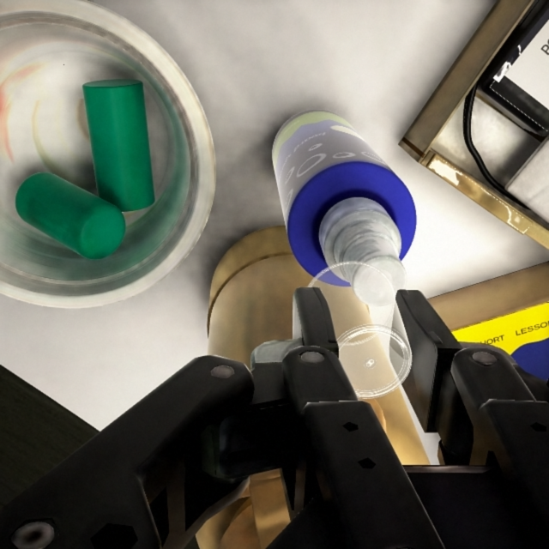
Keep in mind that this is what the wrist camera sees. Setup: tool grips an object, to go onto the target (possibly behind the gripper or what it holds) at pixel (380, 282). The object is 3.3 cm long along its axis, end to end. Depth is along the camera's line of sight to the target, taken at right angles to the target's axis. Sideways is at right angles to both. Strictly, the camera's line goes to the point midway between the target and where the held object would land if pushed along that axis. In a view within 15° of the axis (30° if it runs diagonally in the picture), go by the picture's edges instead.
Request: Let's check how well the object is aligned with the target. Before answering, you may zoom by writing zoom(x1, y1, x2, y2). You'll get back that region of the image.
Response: zoom(290, 200, 480, 390)
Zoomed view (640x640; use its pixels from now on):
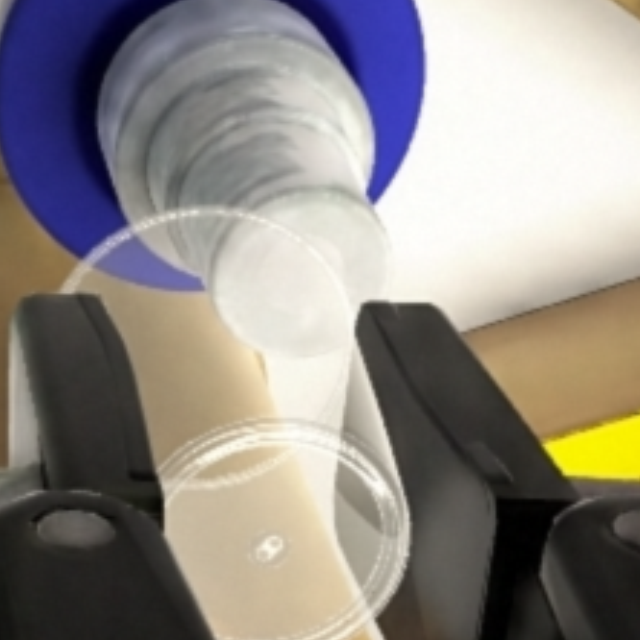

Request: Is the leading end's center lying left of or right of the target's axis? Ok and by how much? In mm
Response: Left, 11.1 mm

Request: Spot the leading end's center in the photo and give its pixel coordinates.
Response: (198, 349)

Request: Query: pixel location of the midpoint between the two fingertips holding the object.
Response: (221, 405)

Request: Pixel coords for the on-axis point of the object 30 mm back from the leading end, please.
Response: (261, 528)

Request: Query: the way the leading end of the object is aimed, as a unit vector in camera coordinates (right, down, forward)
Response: [-0.05, -0.40, 0.92]

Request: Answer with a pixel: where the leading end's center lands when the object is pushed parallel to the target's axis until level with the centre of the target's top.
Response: (177, 291)
